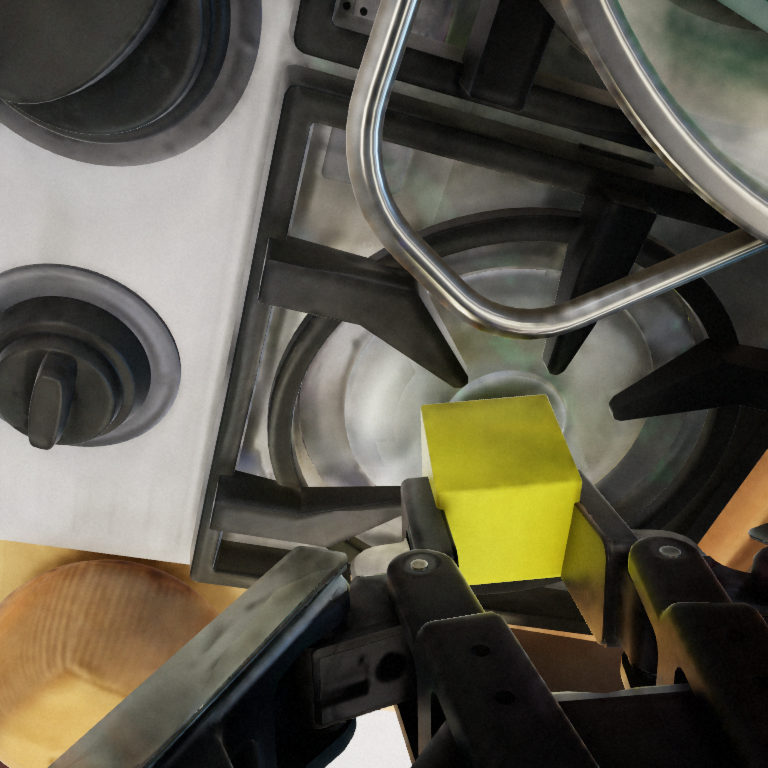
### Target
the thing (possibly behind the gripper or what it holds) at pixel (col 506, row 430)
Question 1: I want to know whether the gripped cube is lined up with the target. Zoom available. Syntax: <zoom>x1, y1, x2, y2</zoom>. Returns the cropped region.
<zoom>310, 240, 660, 590</zoom>
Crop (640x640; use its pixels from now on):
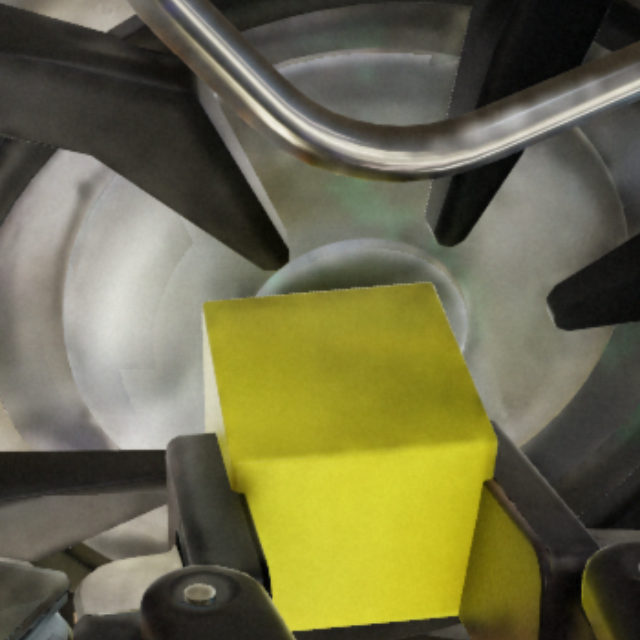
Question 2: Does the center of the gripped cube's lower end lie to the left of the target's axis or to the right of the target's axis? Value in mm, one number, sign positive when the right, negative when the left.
-6.7
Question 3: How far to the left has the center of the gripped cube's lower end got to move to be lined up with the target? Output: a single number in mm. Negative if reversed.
-6.7
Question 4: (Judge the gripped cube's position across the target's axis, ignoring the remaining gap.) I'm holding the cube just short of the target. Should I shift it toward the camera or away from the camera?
I should shift it away from the camera.
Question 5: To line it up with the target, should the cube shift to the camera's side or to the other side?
the other side
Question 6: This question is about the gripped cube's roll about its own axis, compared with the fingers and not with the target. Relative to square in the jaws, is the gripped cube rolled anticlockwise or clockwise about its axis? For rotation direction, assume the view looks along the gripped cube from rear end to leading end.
anticlockwise
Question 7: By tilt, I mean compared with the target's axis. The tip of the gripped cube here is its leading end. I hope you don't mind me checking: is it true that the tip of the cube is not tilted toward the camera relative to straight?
No
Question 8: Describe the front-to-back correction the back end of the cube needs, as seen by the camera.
Leaning toward the camera
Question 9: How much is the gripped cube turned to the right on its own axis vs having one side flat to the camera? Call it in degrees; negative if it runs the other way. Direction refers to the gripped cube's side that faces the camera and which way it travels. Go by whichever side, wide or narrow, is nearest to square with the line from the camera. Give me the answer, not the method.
+13
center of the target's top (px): (358, 349)
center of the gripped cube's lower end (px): (314, 377)
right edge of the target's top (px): (466, 317)
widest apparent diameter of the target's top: 219 px
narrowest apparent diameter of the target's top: 166 px
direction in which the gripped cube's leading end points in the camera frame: [-0.07, -0.59, 0.80]
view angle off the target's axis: 40 degrees
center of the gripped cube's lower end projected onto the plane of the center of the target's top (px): (307, 351)
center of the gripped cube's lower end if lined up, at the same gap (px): (367, 374)
